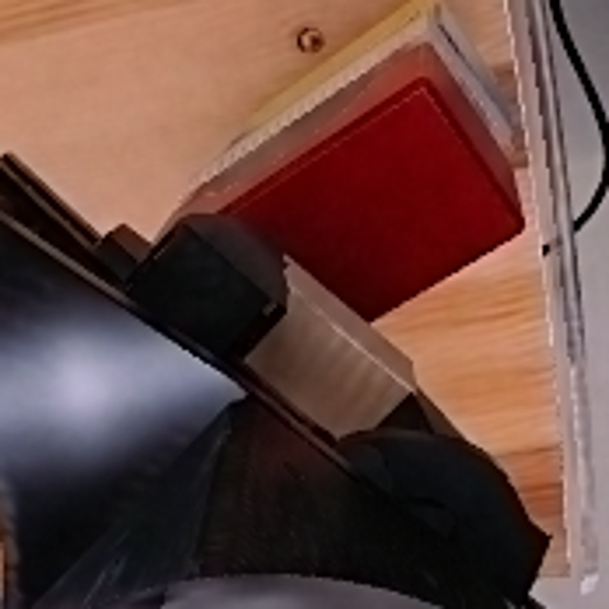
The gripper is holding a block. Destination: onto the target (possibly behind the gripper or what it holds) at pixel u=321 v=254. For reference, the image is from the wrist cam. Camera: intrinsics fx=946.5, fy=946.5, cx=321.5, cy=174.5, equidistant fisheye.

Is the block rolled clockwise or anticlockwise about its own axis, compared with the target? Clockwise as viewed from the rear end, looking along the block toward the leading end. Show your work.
Across its leading end, its midline runs from (219, 315) to (354, 425)
Matched to the target, that would run from (235, 301) to (338, 438)
So it's rolled about 14° anticlockwise
So: anticlockwise
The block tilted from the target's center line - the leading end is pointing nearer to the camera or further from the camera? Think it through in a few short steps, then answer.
If it were straight, the block would be seen about 32° from end-on
It's seen about 21° from end-on
Its rear end leans 32 - 21 = 11° nearer to the camera, so its leading end points further from the camera
So: further
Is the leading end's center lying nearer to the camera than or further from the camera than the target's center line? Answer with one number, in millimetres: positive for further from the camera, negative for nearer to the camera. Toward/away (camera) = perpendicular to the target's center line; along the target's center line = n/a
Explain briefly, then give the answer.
Leading end at (287, 371), target at (321, 254)
Gap along the axis ≈ 7.5 mm
Pushed straight on, it lands at (294, 349)
Its miss has a component of 98.7 px further from the camera
Scale that way ≈ 5.29 px/mm
Offset = 98.7 / 5.29 = 18.7 mm
So: 18.7
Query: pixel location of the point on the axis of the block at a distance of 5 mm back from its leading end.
(285, 382)
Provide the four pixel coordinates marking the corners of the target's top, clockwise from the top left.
(126, 273), (425, 75), (531, 231), (234, 404)
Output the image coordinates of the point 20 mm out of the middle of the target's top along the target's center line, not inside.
(305, 310)
